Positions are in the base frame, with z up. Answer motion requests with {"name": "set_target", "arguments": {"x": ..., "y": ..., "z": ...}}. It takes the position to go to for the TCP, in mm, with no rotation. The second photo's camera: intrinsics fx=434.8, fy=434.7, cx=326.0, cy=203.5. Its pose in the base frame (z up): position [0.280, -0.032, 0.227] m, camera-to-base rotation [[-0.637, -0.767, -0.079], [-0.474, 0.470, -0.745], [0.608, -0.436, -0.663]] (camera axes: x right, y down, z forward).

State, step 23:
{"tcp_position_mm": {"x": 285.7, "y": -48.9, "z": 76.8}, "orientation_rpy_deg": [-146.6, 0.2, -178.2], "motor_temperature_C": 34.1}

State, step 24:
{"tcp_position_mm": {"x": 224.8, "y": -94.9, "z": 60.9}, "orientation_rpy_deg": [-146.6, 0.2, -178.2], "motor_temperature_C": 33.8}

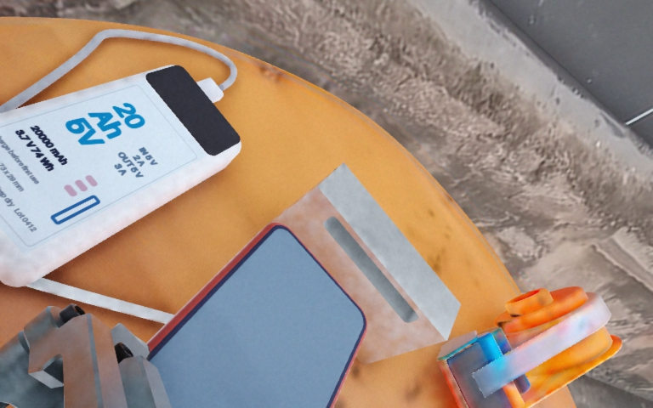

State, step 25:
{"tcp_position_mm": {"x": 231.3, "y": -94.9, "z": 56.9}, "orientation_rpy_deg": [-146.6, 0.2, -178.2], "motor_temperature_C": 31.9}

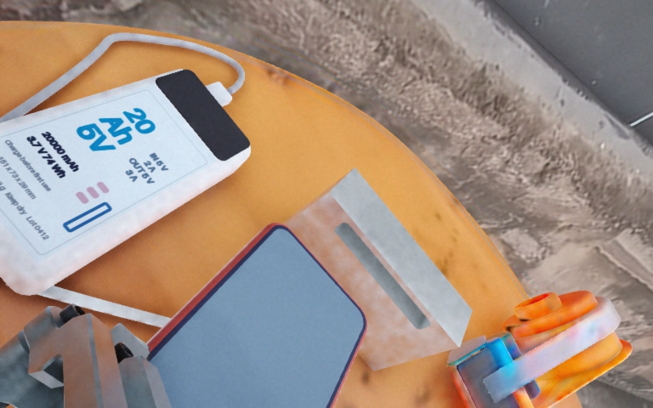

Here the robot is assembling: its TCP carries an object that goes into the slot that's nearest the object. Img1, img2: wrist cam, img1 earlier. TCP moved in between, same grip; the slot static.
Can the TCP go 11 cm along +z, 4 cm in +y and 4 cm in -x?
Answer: {"name": "set_target", "arguments": {"x": 191.3, "y": -54.9, "z": 166.9}}
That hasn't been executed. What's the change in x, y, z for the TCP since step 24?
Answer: {"x": 6.5, "y": 0.0, "z": -4.0}
